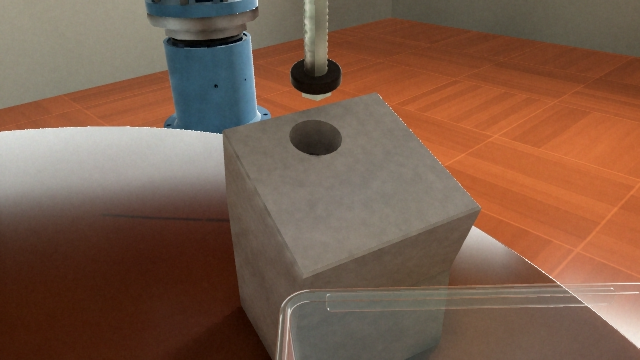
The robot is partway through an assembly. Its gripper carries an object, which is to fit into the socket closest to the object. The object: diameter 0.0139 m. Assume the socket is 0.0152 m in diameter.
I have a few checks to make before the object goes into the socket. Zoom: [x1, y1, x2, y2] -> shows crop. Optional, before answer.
[220, 0, 460, 240]
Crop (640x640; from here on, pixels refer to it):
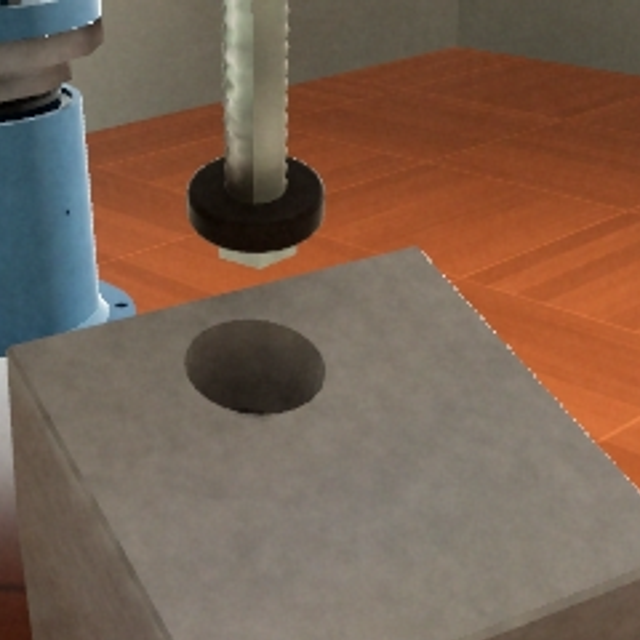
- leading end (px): [256, 244]
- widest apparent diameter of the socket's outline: 142 px
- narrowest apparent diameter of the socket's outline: 95 px
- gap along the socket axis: 11.5 mm
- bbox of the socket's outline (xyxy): [184, 319, 325, 415]
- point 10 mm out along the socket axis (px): [264, 292]
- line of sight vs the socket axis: 48°
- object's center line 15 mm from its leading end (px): [255, 114]

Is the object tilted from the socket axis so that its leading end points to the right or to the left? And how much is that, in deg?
6° right

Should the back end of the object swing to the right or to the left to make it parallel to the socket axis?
right
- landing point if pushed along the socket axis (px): [246, 328]
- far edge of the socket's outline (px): [260, 319]
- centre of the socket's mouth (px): [255, 365]

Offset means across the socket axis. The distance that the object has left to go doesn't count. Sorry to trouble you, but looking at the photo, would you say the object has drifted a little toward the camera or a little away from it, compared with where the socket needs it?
away

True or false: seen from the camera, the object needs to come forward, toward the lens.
True

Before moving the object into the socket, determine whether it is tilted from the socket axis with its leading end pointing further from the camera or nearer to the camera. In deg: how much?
1° nearer
